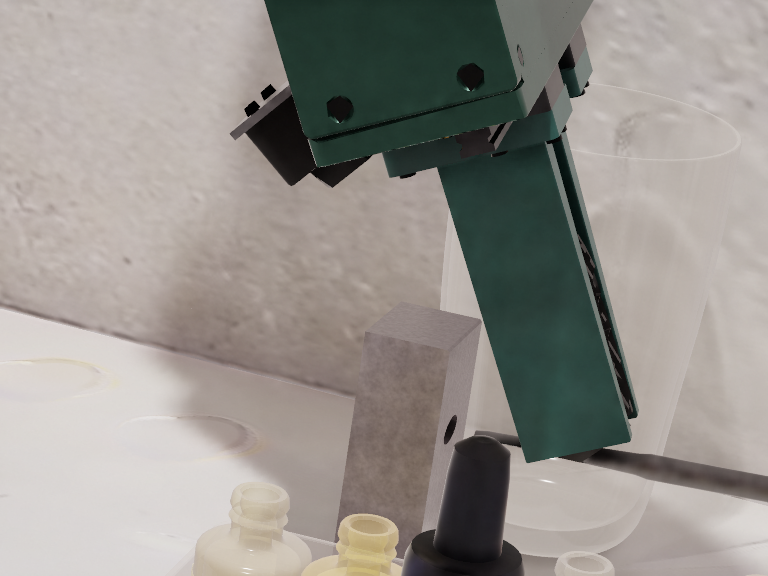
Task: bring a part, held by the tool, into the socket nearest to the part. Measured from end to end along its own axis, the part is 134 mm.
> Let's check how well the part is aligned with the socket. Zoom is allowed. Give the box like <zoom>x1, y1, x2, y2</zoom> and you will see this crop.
<zoom>430, 360, 530, 460</zoom>
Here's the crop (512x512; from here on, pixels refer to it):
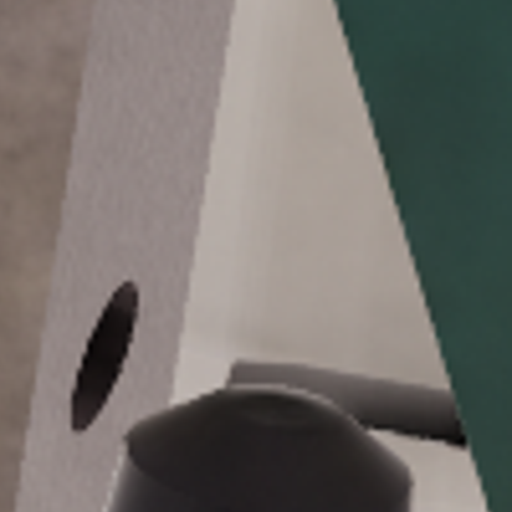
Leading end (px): (229, 376)
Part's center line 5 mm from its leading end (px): (339, 397)
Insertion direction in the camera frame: [-0.95, -0.21, 0.24]
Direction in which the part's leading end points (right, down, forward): [-0.97, -0.18, 0.13]
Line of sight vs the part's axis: 85 degrees
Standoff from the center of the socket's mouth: 6.8 mm
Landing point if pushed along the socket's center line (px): (85, 342)
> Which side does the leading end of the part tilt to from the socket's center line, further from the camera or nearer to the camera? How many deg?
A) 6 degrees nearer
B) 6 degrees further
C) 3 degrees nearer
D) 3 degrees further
A
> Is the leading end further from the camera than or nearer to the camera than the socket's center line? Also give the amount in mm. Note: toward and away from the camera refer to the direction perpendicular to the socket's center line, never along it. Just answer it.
4.7 mm nearer
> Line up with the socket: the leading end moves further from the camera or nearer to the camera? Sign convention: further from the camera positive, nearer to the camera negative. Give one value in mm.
4.7
